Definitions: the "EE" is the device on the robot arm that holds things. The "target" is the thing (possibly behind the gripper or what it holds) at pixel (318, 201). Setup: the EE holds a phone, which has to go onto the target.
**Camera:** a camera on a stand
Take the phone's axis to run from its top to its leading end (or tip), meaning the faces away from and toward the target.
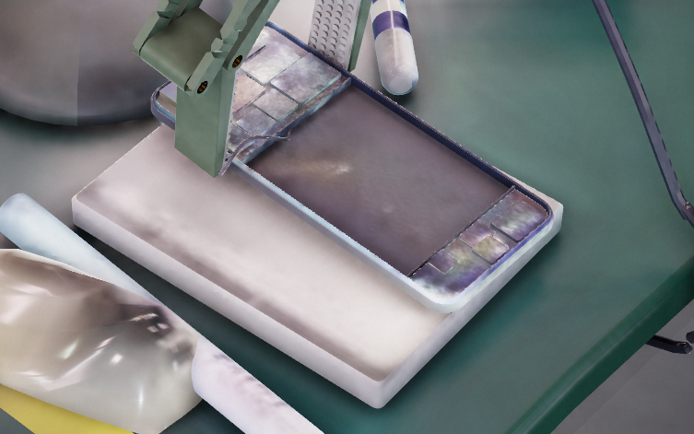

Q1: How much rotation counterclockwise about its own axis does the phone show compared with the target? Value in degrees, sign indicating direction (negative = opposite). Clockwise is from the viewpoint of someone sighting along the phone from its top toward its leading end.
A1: -3.5

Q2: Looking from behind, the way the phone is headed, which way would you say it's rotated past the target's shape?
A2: Clockwise.

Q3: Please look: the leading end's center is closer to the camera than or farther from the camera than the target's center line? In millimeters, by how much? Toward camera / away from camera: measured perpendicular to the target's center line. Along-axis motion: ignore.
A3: farther, 16.1 mm

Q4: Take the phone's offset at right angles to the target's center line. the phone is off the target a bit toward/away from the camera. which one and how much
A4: away, 16.1 mm

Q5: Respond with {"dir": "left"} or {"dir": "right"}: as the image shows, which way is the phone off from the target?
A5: {"dir": "right"}

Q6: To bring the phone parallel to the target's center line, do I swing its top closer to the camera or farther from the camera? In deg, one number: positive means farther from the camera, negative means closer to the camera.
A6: +1.5

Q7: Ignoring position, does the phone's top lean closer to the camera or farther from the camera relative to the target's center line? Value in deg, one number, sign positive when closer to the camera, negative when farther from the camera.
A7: +1.5

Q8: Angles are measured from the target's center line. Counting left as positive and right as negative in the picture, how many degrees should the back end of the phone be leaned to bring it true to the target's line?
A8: 2.0°

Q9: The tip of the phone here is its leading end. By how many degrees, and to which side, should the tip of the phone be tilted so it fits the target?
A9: 2.0° to the right

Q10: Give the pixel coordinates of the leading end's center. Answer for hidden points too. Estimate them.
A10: (348, 165)

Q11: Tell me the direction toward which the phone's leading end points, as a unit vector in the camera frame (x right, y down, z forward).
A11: [-0.06, 0.67, 0.74]

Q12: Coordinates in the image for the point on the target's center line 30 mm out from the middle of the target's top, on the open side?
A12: (319, 149)

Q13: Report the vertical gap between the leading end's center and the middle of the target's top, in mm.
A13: 5.7 mm

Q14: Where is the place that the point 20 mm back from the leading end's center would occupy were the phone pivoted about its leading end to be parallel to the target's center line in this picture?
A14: (349, 131)

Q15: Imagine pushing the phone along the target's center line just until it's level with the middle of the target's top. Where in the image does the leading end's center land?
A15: (348, 174)
